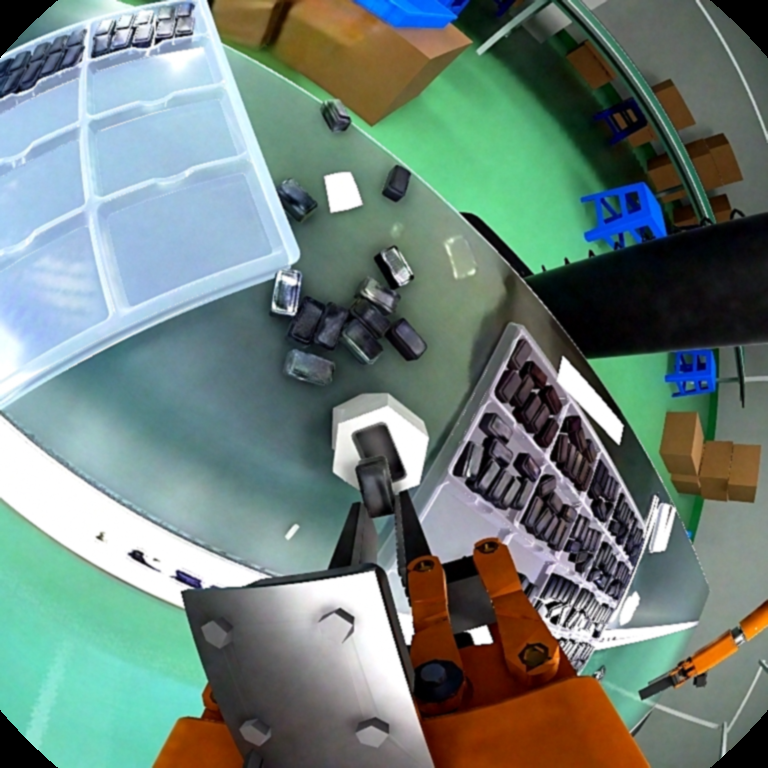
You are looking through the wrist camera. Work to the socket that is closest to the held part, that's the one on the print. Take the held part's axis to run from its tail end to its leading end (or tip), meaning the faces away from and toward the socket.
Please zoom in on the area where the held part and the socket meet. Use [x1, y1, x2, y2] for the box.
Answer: [290, 380, 460, 550]
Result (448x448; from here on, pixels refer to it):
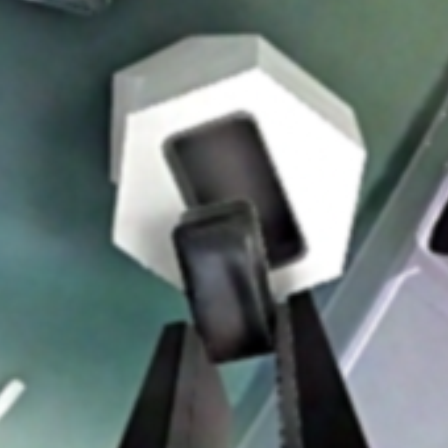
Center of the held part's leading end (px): [230, 272]
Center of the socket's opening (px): [236, 200]
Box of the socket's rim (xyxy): [162, 112, 307, 281]
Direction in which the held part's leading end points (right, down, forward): [0.02, -0.02, 1.00]
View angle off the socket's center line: 22°
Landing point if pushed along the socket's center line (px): [230, 265]
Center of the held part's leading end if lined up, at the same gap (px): [235, 206]
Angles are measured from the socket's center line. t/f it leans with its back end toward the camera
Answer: true
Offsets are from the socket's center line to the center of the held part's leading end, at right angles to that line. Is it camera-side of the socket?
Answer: No.
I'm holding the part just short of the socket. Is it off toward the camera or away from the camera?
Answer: It's off away from the camera.
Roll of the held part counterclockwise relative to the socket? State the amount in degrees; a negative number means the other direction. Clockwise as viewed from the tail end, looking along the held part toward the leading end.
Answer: -8
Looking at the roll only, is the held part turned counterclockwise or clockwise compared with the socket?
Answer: Clockwise
